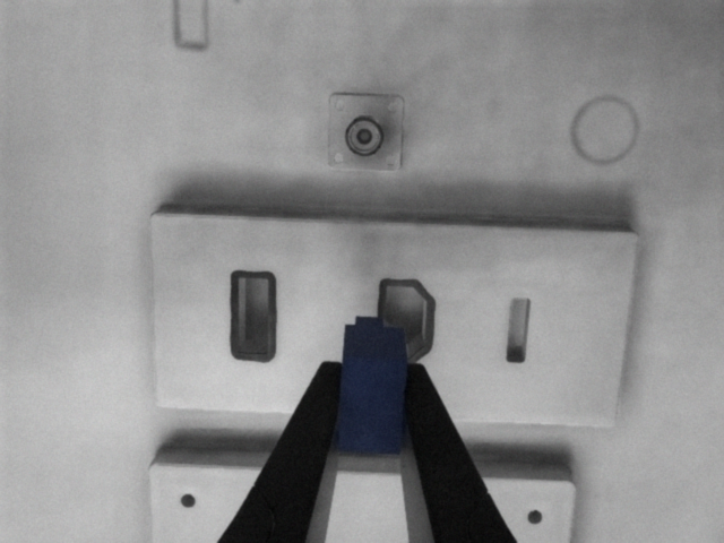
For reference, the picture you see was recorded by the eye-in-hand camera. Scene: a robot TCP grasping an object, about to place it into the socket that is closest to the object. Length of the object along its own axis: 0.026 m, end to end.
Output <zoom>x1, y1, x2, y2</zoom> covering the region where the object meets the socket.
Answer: <zoom>270, 260, 450, 440</zoom>
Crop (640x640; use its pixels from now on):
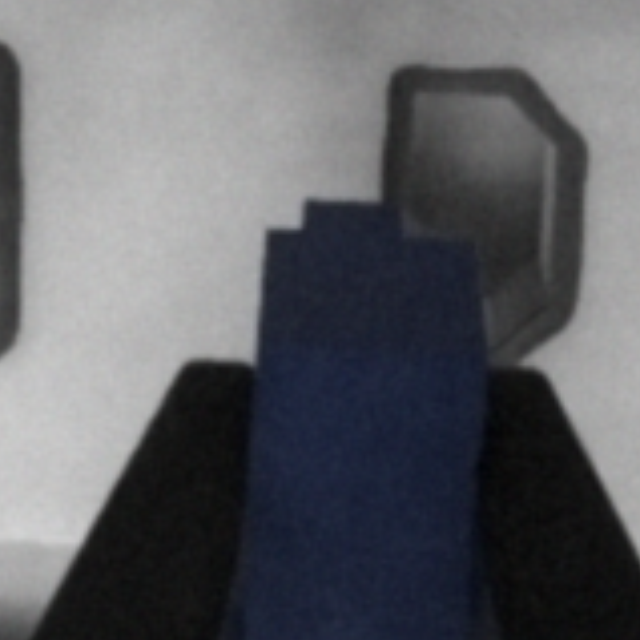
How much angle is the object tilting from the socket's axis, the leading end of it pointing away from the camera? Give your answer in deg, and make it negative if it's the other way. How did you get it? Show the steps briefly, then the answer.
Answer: Leading end at [361, 320]
20 mm back along its center line: [361, 466]
If it were straight, that would be at [357, 440]
The difference has a component of 27.0 px further from the camera
At about 16.44 px/mm, that's 27.0 / 16.44 = 1.6 mm
Its tail end leans asin(1.6 / 20) = 5° that way, so its leading end points nearer to the camera
Answer: -5
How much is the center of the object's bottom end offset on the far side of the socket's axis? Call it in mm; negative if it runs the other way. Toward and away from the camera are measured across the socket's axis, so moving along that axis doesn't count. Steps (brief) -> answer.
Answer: Leading end at [361, 320], socket at [480, 225]
Gap along the axis ≈ 13.2 mm
Pushed straight in, it lands at [362, 255]
Its miss has a component of 25.0 px further from the camera
Scale that way ≈ 13.88 px/mm
Offset = 25.0 / 13.88 = 1.8 mm
Answer: 1.8
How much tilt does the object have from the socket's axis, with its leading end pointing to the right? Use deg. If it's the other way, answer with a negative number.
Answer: 0
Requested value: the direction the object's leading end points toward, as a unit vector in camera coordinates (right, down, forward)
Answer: [0.01, -0.32, 0.95]
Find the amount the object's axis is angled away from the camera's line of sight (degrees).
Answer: 25 deg
